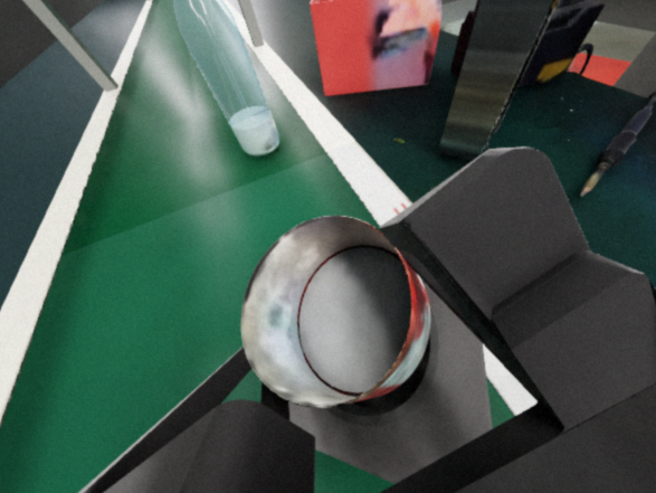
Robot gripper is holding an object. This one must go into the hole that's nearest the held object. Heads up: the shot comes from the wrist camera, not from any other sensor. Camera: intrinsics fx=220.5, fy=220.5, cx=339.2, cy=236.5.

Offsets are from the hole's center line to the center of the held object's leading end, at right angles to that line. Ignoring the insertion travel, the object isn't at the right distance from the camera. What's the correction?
Move it farther from the camera.
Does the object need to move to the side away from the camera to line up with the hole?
Yes
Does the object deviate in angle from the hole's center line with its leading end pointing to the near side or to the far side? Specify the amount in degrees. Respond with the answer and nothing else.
6 degrees to the near side
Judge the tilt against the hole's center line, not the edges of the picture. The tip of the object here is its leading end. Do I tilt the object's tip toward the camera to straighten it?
No.
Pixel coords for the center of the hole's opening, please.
[357, 331]
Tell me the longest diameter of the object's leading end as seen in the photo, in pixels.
153
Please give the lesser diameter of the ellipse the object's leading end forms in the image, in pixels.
132
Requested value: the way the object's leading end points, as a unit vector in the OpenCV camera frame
[0.52, 0.43, 0.74]
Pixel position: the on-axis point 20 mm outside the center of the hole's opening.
[344, 328]
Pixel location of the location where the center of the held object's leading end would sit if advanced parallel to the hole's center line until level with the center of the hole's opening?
[363, 314]
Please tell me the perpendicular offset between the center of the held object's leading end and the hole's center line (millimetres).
11
